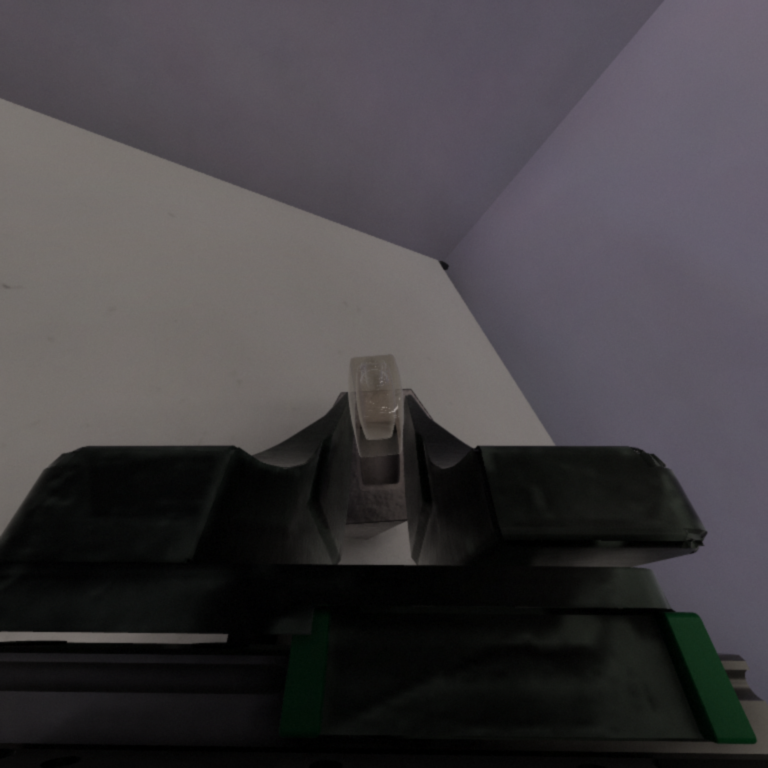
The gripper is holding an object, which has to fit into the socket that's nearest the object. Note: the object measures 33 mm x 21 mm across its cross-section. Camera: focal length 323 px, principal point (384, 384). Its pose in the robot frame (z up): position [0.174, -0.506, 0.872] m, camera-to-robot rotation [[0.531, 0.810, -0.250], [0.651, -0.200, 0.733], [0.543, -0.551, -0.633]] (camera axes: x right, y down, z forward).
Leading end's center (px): (377, 423)
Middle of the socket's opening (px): (379, 452)
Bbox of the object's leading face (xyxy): [354, 392, 404, 459]
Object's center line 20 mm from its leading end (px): (376, 402)

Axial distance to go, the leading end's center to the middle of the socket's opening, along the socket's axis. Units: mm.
Hard to tell when looking along the axis: about 26 to 45 mm. A look from the side would help.
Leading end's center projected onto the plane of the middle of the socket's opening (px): (377, 433)
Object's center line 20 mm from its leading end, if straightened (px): (377, 414)
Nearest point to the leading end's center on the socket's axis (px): (379, 446)

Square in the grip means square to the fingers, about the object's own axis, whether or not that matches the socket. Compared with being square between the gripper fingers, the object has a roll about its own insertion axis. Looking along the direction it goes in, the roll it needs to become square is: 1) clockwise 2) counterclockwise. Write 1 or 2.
1

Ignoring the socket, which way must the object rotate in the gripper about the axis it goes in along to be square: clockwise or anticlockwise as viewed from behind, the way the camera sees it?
clockwise

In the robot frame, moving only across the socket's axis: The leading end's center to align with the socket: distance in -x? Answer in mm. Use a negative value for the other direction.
-9

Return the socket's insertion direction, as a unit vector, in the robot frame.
[0.00, 0.63, -0.78]

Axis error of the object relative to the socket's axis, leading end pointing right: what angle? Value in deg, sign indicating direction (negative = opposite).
2

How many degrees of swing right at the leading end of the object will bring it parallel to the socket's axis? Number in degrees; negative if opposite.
-2

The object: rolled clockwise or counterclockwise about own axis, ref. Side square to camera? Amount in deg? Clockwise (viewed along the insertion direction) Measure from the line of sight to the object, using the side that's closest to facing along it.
1 degree counterclockwise

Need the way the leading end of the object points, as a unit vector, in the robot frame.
[0.24, 0.52, -0.82]

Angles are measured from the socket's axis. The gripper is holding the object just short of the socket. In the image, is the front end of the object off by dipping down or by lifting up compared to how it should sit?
down

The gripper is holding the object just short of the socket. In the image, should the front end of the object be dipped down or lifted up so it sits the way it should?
up

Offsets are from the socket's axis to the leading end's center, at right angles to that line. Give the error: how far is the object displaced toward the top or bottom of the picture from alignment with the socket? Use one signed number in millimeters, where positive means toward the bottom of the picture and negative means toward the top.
-11 mm
